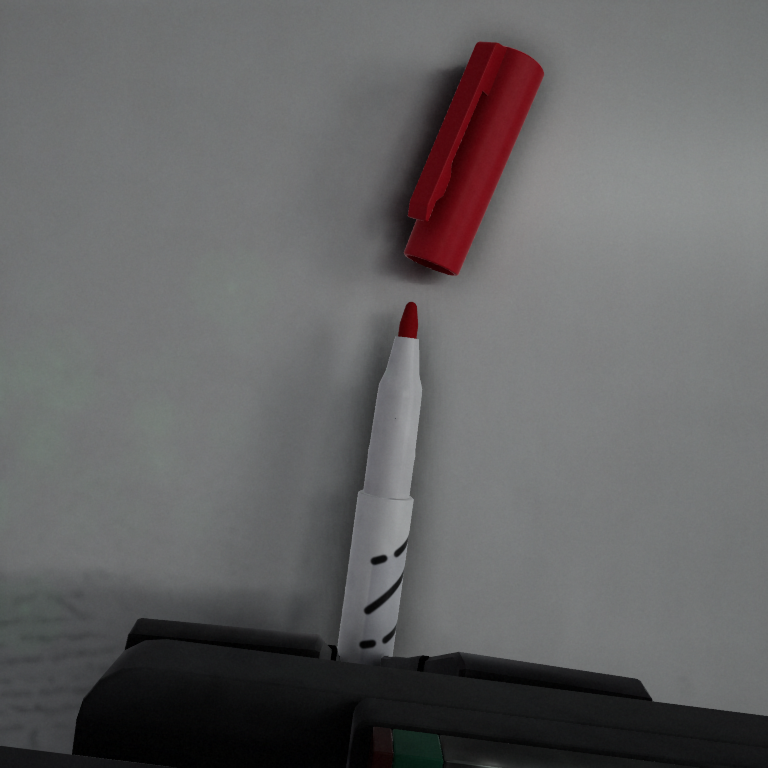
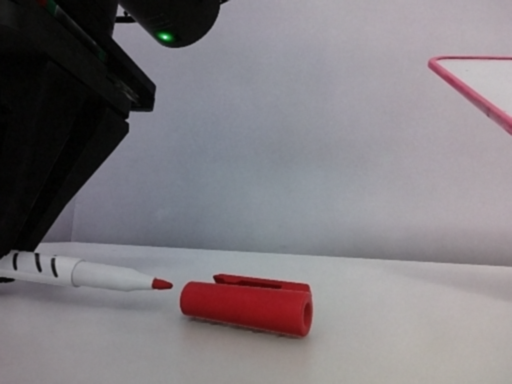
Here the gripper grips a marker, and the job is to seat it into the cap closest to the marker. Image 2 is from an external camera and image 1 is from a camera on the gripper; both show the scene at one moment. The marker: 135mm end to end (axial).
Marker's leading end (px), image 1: (412,301)
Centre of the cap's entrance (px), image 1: (430,265)
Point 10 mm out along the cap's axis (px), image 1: (409,315)
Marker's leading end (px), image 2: (172,286)
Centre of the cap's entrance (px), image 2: (189,298)
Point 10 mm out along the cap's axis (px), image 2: (164,294)
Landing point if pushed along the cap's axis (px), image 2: (191,288)
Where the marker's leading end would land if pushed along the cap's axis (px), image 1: (428,262)
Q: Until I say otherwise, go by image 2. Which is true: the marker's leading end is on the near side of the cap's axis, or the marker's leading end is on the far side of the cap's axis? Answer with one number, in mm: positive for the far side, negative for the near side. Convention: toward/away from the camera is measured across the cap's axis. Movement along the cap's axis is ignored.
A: 0.4
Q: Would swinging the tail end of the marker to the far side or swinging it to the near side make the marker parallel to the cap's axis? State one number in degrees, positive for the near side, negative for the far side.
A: -15
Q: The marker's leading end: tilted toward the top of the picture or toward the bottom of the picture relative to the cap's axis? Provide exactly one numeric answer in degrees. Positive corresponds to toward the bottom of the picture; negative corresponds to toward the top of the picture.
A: 1
